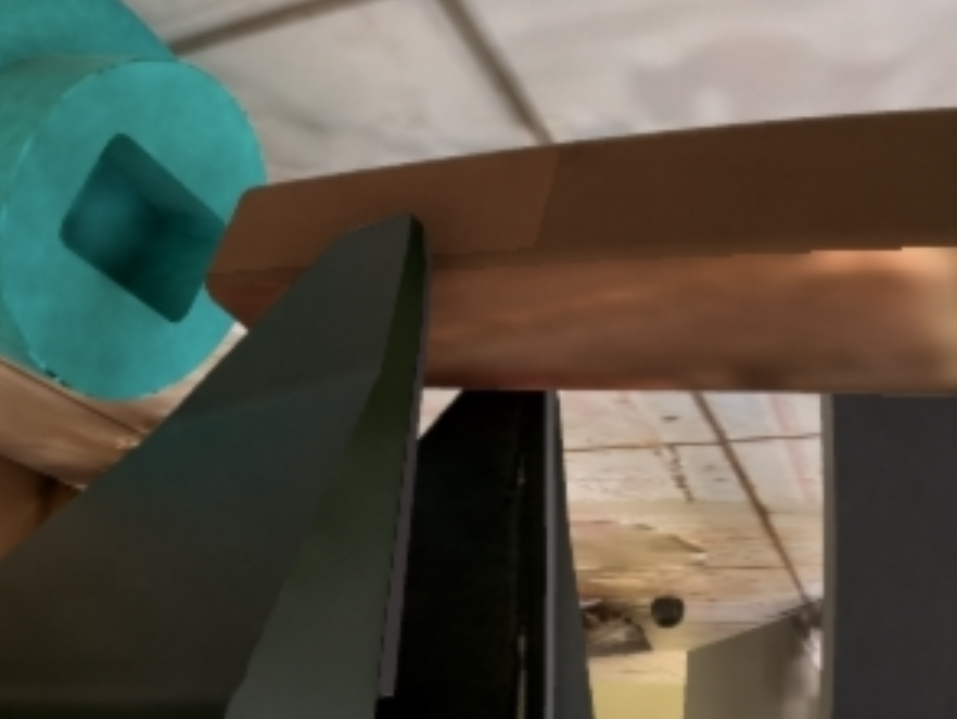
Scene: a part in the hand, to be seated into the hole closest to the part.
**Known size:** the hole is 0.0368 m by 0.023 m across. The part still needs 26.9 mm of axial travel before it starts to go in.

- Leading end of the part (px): [287, 291]
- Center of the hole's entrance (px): [149, 232]
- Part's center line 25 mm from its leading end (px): [402, 285]
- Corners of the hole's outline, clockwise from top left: [117, 125], [232, 228], [180, 328], [52, 237]
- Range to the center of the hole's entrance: 18.4 cm
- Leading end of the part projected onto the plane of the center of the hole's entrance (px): [187, 264]
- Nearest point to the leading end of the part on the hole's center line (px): [250, 256]
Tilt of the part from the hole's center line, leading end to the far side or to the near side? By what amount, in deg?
2° to the far side
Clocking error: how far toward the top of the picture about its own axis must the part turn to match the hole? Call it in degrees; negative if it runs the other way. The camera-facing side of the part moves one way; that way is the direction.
-4
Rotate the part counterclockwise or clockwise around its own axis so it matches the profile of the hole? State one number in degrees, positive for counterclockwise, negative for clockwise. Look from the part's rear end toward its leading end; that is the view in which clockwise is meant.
4
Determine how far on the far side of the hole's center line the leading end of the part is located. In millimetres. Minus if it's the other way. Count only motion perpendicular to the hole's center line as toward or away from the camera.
11
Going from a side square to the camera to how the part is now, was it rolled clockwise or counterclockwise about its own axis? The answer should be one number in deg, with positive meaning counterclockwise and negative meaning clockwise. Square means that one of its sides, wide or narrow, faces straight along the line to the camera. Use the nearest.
-34
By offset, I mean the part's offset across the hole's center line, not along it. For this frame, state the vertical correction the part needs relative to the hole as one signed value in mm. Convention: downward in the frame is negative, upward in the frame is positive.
+4 mm
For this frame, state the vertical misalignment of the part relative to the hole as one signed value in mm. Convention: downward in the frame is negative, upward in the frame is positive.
-4 mm
